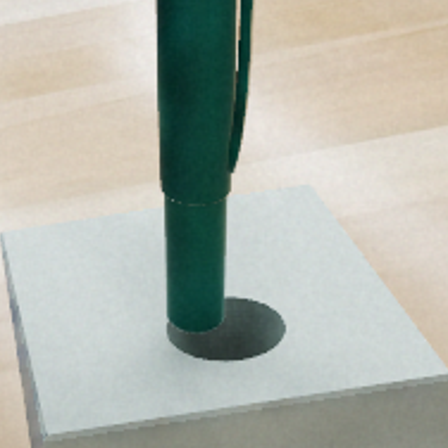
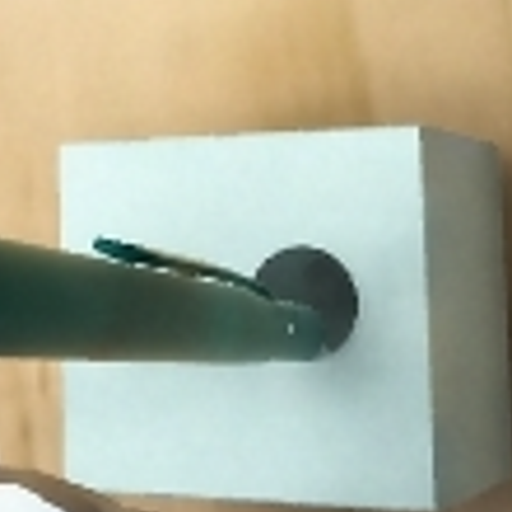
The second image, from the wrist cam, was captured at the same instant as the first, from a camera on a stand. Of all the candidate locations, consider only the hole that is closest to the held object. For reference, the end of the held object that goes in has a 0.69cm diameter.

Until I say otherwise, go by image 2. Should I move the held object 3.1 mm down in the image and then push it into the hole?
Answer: Not yet. That move goes the wrong way. Tilt the held object's tail end 4° down in the image and 4° away from the camera, pivoting on its leading end. Move the held object 3.1 mm up in the image. Then slide it straight in.
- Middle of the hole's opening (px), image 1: (225, 327)
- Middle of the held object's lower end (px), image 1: (195, 319)
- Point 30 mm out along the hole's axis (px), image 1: (203, 67)
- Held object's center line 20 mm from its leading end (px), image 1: (196, 152)
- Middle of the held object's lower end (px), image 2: (299, 333)
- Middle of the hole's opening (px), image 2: (302, 303)
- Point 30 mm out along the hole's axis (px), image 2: (197, 309)
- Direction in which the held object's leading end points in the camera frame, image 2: [0.44, 0.17, 0.88]
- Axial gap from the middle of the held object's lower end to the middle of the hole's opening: 1.8 mm
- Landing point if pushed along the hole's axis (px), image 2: (305, 332)
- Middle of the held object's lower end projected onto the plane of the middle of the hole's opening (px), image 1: (196, 333)
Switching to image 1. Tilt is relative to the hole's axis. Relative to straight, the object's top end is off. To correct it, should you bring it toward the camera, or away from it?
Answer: away
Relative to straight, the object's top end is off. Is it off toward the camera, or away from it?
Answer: toward
